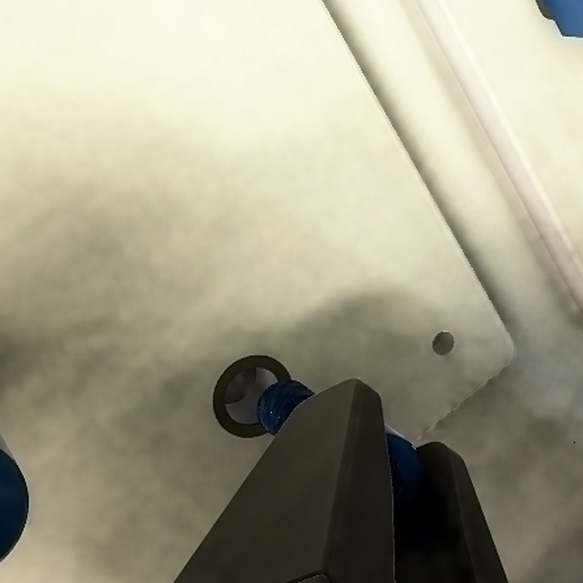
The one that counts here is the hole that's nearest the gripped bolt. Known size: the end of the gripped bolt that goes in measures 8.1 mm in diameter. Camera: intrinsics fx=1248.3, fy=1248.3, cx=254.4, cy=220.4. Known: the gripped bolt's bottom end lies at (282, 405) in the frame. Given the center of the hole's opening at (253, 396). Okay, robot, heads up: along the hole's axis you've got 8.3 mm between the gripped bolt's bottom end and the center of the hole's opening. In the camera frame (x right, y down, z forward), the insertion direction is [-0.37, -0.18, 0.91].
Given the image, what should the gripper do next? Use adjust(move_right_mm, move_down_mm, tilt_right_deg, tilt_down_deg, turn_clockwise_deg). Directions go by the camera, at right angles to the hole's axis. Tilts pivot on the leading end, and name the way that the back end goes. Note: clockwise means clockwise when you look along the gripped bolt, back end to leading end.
adjust(-1.2, 1.2, -1, 0, 0)
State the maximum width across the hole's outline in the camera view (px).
60 px
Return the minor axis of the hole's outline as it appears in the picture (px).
52 px
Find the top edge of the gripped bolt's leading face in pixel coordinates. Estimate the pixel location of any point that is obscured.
(283, 377)
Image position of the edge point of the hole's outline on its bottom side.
(253, 425)
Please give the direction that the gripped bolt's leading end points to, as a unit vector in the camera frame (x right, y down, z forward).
[-0.38, -0.19, 0.91]
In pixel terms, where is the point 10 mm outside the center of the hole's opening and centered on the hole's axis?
(279, 419)
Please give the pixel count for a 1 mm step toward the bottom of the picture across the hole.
6.5
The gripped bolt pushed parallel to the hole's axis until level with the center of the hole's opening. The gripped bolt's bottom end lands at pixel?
(261, 387)
